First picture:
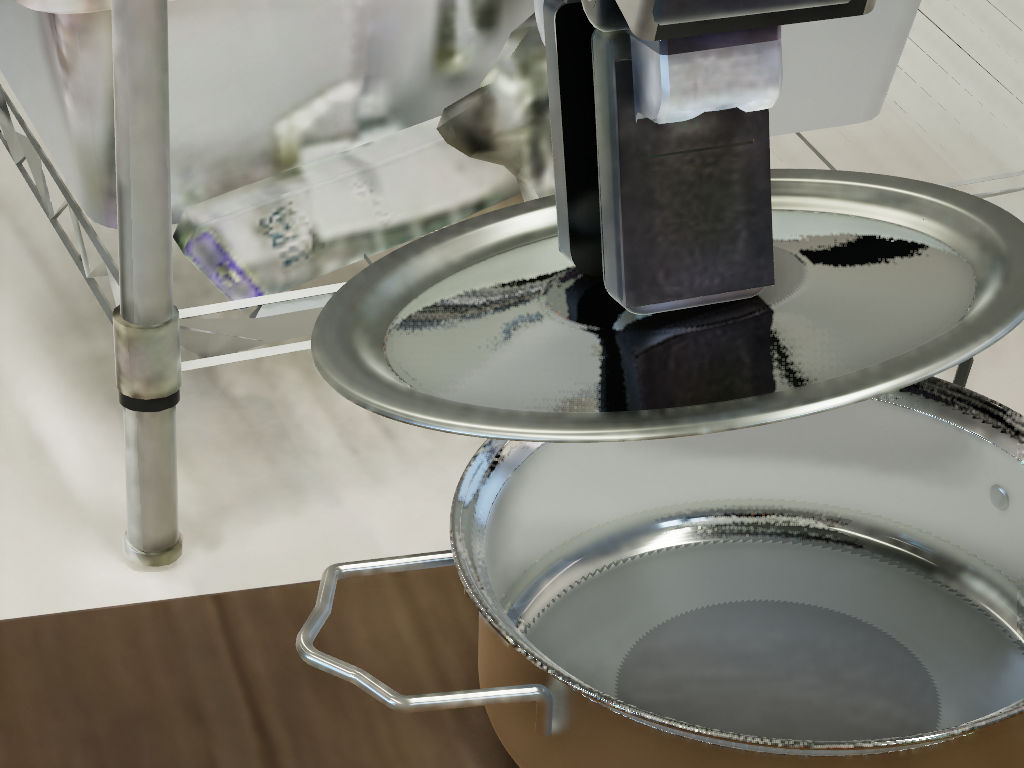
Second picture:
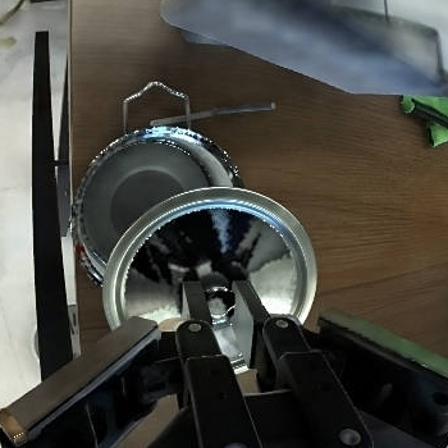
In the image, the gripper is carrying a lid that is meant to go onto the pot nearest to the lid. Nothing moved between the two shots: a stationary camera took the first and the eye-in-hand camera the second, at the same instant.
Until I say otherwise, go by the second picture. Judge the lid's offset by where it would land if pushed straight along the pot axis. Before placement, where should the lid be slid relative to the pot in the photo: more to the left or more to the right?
It should be slid more to the left.
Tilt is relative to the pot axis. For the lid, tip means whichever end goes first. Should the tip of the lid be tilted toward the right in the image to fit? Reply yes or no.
no
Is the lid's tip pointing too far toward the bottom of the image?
No
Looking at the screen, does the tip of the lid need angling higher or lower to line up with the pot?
Lower
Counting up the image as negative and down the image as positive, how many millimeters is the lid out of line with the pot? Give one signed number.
+23 mm
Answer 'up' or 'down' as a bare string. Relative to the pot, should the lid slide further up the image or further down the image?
up
